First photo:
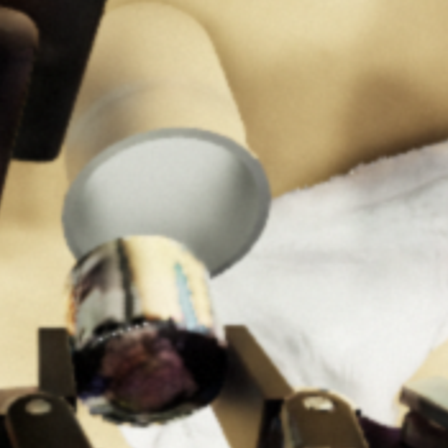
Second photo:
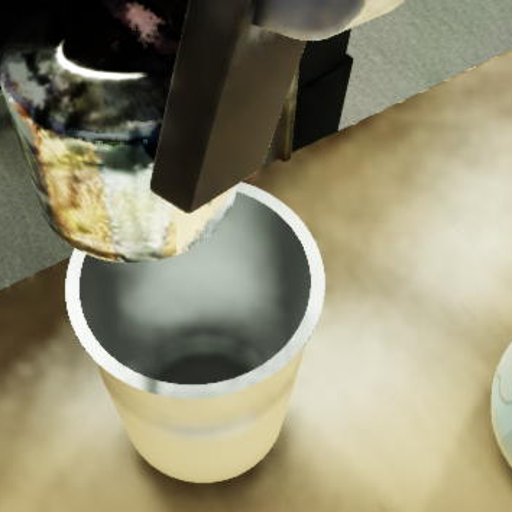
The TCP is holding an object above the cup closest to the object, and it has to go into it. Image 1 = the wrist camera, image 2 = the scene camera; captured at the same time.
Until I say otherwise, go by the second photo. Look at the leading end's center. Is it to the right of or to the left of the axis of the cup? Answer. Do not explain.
left
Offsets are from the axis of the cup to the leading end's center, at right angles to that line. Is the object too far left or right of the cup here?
left
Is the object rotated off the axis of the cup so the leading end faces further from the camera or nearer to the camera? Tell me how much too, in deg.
nearer, 2 degrees
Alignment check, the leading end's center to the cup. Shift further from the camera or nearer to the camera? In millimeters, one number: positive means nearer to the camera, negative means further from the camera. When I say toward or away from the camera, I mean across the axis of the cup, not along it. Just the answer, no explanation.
5.5
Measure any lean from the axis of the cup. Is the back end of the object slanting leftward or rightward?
It slants rightward.
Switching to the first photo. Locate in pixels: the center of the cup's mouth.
(164, 217)
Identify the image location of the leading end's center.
(135, 292)
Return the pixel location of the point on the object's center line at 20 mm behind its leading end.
(143, 348)
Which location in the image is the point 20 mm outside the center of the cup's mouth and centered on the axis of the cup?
(172, 265)
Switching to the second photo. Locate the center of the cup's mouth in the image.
(193, 278)
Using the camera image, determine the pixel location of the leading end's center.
(137, 182)
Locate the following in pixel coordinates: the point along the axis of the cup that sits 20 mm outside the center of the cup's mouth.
(189, 224)
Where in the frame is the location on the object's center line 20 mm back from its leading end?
(127, 96)
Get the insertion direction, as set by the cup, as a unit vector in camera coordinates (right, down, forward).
[0.05, 0.43, 0.90]
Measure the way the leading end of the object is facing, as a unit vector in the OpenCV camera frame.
[0.01, 0.47, 0.88]
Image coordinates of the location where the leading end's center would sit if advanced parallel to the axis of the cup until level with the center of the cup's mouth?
(152, 263)
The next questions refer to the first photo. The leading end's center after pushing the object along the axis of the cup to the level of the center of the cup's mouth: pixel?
(127, 224)
